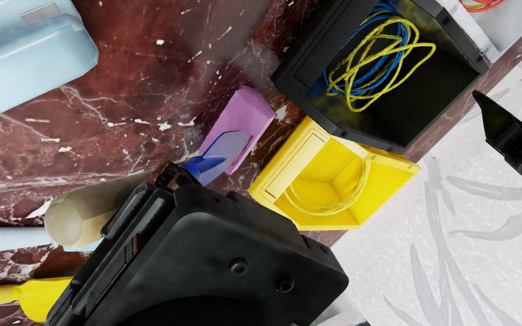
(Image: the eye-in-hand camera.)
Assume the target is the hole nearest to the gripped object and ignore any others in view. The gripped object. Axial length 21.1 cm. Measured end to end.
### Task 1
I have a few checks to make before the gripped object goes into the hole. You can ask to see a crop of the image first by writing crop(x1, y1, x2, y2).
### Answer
crop(150, 110, 290, 250)
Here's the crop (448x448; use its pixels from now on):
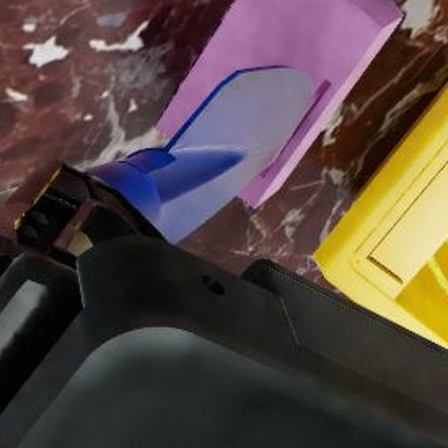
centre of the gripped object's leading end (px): [280, 145]
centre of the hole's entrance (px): [292, 128]
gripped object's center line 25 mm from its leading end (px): [249, 154]
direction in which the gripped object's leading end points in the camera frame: [0.25, -0.11, 0.96]
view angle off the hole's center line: 28°
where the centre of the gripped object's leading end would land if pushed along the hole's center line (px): [294, 135]
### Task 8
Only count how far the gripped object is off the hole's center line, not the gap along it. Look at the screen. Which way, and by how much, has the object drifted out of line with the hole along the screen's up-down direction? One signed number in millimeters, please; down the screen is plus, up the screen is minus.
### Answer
+2 mm
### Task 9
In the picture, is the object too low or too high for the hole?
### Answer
It's too low in the picture.
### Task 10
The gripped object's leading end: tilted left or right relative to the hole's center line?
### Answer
left
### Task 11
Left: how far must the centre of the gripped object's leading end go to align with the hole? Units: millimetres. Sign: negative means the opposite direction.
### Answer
1
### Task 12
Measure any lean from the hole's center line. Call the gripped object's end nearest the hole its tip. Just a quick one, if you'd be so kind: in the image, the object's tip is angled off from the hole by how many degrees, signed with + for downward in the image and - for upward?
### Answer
+11°
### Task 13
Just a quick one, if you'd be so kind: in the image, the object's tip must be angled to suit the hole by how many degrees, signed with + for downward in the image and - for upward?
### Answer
-11°
